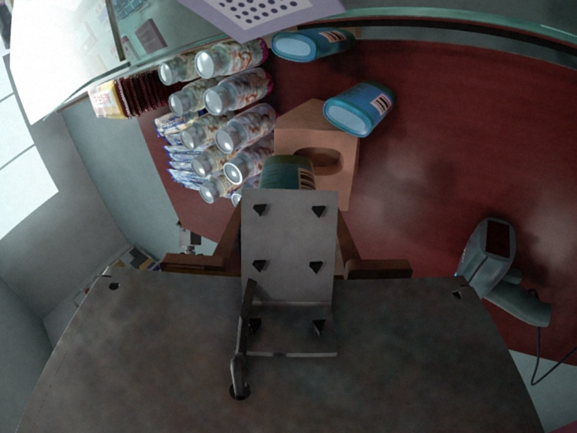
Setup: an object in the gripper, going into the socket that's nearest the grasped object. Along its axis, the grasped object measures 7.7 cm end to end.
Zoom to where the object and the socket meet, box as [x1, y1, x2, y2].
[210, 40, 410, 240]
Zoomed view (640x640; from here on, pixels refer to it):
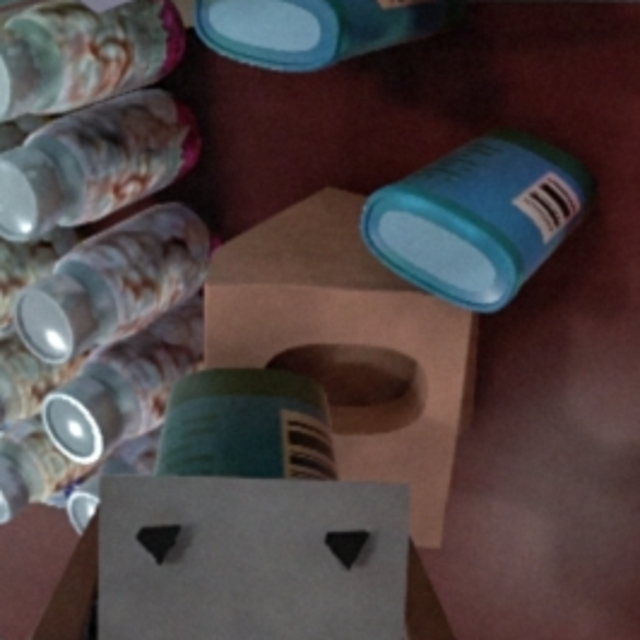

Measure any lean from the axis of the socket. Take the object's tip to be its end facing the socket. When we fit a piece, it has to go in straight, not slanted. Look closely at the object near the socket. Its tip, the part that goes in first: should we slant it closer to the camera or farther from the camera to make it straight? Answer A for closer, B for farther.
B

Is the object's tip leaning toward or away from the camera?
It's leaning toward the camera.

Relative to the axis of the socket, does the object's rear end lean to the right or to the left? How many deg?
0°
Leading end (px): (247, 406)
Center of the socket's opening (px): (344, 390)
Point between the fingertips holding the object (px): (246, 572)
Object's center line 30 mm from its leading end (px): (246, 469)
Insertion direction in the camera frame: [0.02, -0.53, 0.85]
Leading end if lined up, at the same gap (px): (347, 400)
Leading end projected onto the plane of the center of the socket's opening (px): (248, 395)
